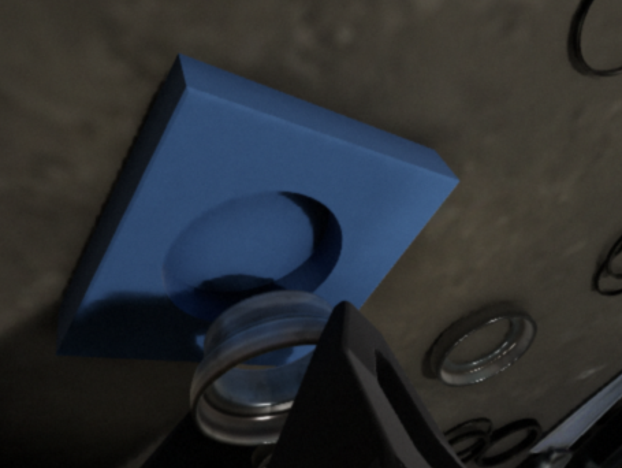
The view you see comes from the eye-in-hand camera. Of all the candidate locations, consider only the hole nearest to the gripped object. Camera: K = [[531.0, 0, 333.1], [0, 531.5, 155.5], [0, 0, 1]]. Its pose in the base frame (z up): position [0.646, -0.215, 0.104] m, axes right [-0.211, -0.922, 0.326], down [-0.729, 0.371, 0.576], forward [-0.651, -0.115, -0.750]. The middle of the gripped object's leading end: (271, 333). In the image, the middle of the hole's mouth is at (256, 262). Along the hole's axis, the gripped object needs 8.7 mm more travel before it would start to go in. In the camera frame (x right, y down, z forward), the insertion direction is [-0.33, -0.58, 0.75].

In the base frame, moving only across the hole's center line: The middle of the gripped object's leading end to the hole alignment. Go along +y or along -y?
-y

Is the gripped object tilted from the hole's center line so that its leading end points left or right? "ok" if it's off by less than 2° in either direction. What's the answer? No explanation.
Right

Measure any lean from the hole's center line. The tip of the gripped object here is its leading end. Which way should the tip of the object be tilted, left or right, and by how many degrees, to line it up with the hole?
Left, 4 degrees

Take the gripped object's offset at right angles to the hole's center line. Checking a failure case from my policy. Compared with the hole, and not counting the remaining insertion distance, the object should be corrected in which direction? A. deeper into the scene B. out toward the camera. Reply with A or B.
B

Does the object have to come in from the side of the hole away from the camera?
Yes

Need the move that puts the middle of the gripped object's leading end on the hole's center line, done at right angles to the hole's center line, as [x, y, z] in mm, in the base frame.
[17.2, -3.6, 0.0]

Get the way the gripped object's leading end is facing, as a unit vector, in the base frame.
[-0.01, -0.06, -1.00]
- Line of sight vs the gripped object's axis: 56°
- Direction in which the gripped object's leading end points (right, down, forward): [-0.26, -0.59, 0.76]
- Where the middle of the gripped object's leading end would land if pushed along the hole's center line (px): (263, 306)
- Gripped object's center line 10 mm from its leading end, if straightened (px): (281, 367)
